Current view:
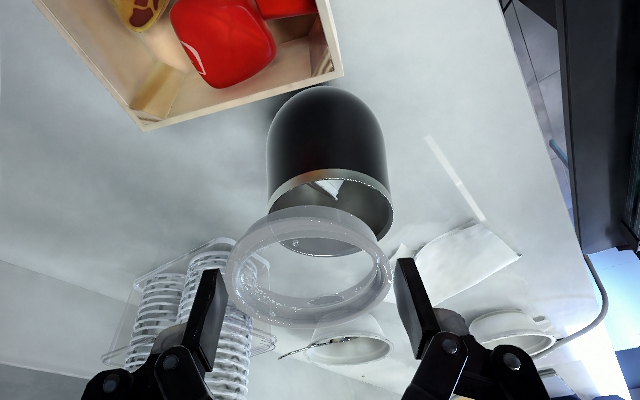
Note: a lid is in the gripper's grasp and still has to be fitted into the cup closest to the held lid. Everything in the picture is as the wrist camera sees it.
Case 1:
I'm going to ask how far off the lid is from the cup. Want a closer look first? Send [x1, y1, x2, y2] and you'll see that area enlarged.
[110, 0, 470, 360]
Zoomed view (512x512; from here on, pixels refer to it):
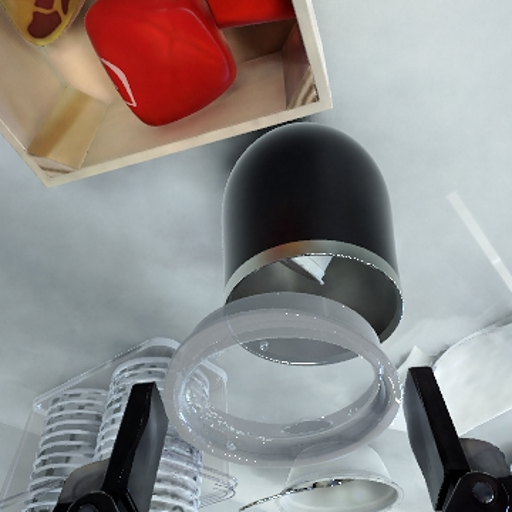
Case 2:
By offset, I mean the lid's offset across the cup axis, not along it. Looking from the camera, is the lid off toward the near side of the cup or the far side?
Near side
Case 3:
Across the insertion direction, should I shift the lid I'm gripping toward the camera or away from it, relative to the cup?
I should shift it away from the camera.
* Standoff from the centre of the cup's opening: 35.2 mm
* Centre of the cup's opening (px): (313, 317)
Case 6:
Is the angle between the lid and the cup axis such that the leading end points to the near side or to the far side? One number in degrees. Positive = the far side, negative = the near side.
8
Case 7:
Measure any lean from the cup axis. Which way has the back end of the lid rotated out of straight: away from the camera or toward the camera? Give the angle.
Toward the camera, 8°
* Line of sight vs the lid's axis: 50 degrees
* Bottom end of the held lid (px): (284, 367)
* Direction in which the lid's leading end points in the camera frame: [-0.04, -0.64, 0.77]
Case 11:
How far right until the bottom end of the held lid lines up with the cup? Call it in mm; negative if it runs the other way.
12.4
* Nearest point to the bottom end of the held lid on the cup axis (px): (318, 389)
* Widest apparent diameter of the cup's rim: 172 px
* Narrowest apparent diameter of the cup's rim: 107 px
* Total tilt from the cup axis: 8 degrees
